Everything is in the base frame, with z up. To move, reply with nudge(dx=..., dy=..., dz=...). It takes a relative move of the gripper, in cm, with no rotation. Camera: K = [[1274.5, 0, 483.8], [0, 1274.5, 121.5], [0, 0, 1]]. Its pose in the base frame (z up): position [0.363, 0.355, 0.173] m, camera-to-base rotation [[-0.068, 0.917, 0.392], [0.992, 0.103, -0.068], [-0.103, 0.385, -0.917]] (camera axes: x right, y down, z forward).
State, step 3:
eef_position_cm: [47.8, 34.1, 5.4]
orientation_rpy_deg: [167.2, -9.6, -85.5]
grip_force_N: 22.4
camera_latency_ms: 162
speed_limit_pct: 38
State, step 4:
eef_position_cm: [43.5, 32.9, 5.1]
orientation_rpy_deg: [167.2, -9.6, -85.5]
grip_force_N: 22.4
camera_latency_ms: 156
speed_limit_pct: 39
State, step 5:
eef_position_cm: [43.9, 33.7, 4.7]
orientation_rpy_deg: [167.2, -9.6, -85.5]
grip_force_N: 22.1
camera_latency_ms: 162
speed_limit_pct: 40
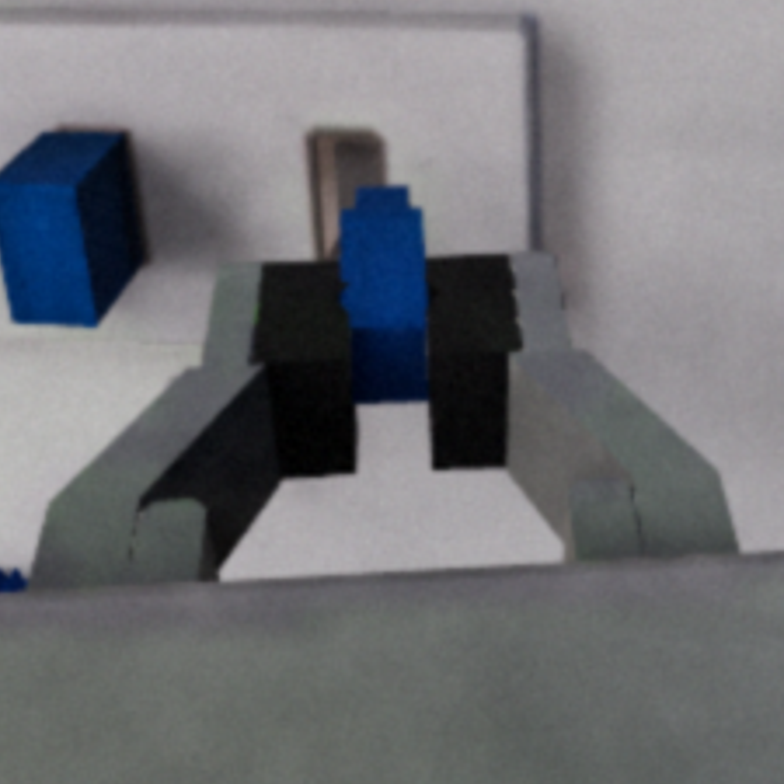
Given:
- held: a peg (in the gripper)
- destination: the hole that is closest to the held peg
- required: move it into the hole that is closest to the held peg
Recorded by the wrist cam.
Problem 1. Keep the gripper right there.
nudge(dx=0.0, dy=0.0, dz=0.0)

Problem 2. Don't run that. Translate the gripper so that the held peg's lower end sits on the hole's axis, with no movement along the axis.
nudge(dx=0.5, dy=-0.9, dz=0.0)

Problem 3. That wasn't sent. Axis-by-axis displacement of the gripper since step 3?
[-3.9, -0.4, -0.7]

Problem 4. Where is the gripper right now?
[43.9, 33.7, 4.7]
